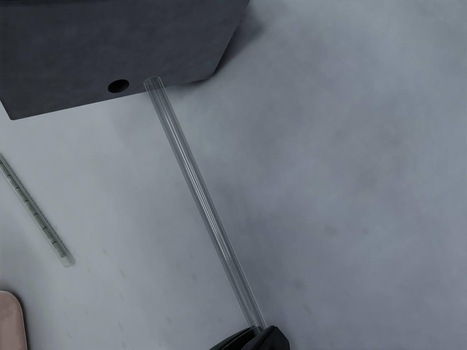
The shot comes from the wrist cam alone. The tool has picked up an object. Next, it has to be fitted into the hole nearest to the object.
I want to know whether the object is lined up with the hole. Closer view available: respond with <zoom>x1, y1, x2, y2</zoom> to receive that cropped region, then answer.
<zoom>100, 30, 220, 150</zoom>
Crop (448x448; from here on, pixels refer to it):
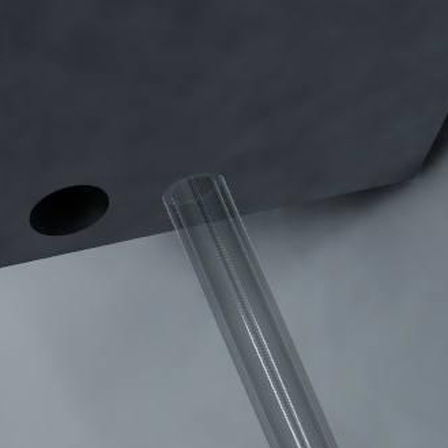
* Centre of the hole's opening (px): [69, 211]
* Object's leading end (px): [193, 189]
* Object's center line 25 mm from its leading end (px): [288, 410]
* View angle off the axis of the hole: 58.2°
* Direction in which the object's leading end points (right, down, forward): [-0.40, -0.92, 0.02]
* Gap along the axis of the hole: 2.7 mm
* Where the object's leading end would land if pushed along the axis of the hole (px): [182, 167]

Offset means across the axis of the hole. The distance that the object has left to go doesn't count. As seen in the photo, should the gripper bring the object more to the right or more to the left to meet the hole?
It should bring it more to the left.

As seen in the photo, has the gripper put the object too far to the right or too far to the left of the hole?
It has put it too far to the right.

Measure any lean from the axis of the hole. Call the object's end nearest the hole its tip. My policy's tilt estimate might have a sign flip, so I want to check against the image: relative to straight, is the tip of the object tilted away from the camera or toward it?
The tip is tilted toward the camera.

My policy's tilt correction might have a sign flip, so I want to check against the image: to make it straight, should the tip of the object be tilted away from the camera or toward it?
The tip should be tilted away from the camera.

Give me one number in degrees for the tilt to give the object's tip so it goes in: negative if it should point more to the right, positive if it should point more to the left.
+3.4°

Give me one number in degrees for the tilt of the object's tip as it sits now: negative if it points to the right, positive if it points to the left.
-3.4°
